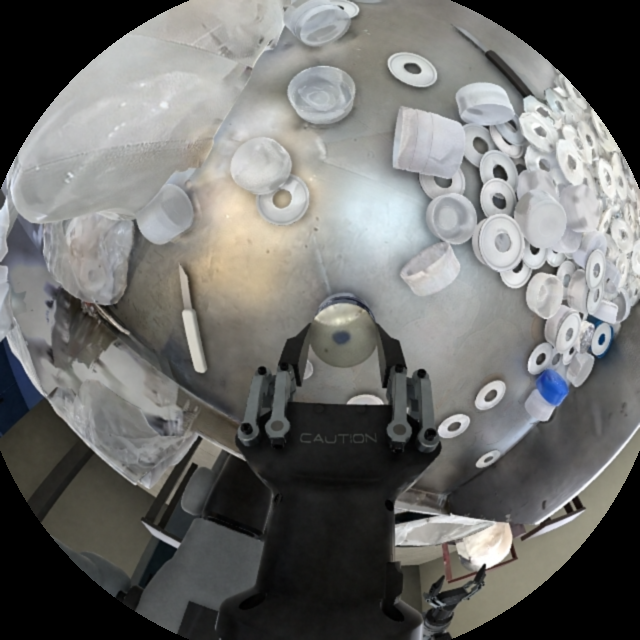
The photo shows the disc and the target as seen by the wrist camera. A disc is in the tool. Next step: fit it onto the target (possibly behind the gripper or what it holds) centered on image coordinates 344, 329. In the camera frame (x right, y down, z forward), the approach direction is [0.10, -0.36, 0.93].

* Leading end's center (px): (343, 336)
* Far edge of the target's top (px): (343, 357)
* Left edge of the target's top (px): (311, 328)
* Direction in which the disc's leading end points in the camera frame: [0.11, -0.31, 0.95]
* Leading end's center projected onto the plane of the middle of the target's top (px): (343, 323)

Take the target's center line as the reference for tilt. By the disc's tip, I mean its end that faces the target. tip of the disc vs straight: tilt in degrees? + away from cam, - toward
+3.6°

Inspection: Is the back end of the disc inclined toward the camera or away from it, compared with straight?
The back end is inclined 3.6° toward the camera.

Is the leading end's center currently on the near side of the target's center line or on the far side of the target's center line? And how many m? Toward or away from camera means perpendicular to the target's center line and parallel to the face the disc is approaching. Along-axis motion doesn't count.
Near side, 0.0060 m

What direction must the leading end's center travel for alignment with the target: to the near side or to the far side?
Far side
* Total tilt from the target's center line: 3.6°
